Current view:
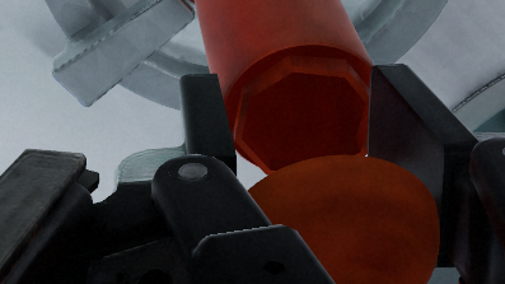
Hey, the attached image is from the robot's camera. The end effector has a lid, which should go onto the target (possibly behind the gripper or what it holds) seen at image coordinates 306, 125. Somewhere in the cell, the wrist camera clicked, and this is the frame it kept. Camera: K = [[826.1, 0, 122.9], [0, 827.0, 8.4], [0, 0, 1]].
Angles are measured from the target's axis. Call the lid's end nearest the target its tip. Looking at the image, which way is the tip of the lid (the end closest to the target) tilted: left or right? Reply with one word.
left
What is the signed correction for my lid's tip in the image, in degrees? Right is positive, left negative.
2°
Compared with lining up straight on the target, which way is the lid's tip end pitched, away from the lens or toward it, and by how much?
Toward the lens, 4°
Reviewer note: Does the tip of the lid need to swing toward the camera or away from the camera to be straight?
The tip needs to swing 4° away from the camera.
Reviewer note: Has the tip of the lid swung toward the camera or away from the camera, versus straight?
The tip has swung 4° toward the camera.
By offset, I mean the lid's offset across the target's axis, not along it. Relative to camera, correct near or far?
Far
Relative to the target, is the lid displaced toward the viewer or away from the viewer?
Toward the viewer
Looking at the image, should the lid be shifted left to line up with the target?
No
